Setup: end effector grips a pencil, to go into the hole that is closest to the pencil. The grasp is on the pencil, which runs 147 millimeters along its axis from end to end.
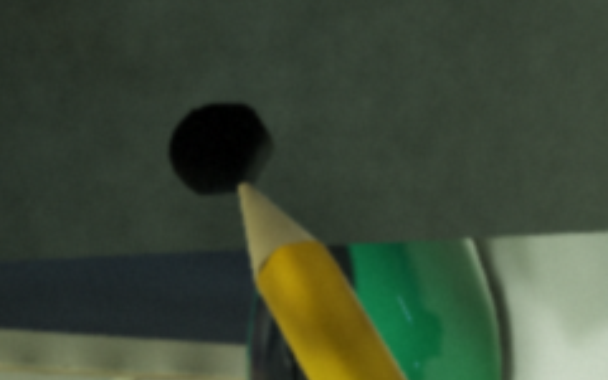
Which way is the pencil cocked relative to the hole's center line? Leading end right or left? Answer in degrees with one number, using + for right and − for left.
-0.3

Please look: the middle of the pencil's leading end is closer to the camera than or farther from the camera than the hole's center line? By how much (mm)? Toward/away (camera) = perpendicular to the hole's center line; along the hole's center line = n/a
closer, 3.4 mm

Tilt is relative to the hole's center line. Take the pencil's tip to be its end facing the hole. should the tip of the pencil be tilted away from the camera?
yes

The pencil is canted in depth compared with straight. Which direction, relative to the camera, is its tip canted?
Toward the camera
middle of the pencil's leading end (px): [243, 185]
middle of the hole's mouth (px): [221, 149]
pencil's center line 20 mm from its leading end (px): [319, 316]
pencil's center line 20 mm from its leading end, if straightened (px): [309, 300]
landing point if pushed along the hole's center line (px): [207, 121]
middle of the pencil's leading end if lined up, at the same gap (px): [258, 213]
